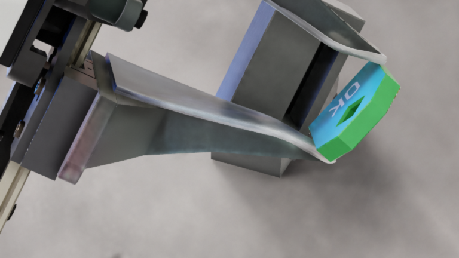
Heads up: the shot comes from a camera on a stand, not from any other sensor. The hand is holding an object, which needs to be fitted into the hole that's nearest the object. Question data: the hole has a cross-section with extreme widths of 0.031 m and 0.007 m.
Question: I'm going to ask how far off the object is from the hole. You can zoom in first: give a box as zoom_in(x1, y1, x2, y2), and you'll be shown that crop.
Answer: zoom_in(230, 0, 430, 200)
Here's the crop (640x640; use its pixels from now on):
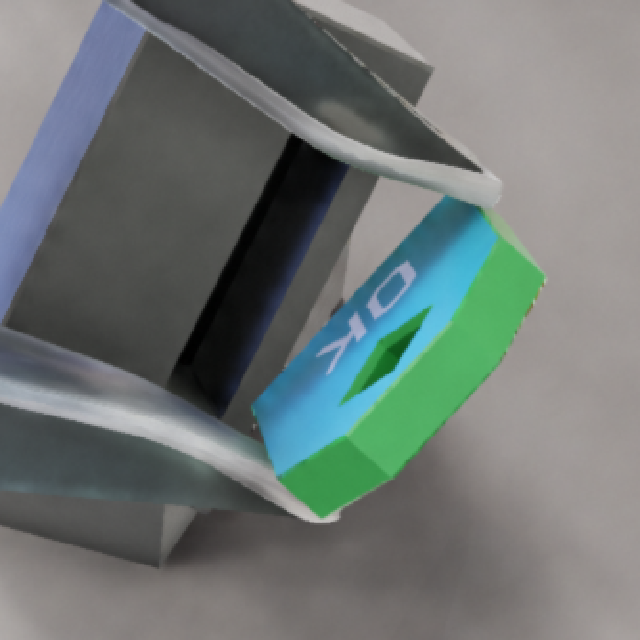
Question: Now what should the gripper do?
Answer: Tilt the object's tail end 4 degrees right, pivoting on its leading end. Turn it 16 degrees counterclockwise, as seen from its tail end. Move the object 7 mm left and 2 mm toward the bottom of the picture. Then push it straight in.
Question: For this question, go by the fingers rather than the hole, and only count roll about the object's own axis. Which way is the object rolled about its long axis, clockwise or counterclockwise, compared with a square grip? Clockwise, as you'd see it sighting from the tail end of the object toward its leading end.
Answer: clockwise
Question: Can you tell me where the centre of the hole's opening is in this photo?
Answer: (257, 274)
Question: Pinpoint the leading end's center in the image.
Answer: (376, 313)
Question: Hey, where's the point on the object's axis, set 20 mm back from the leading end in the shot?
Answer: (398, 354)
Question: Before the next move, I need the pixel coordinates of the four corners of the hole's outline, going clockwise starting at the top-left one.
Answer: (295, 125), (355, 154), (221, 421), (160, 393)
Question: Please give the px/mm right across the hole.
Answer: 9.6
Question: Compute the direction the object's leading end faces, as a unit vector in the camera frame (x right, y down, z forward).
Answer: [-0.02, -0.21, 0.98]
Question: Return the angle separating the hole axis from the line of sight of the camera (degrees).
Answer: 15
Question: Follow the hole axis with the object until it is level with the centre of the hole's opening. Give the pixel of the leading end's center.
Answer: (328, 252)
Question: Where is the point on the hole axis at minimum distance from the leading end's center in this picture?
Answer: (301, 336)
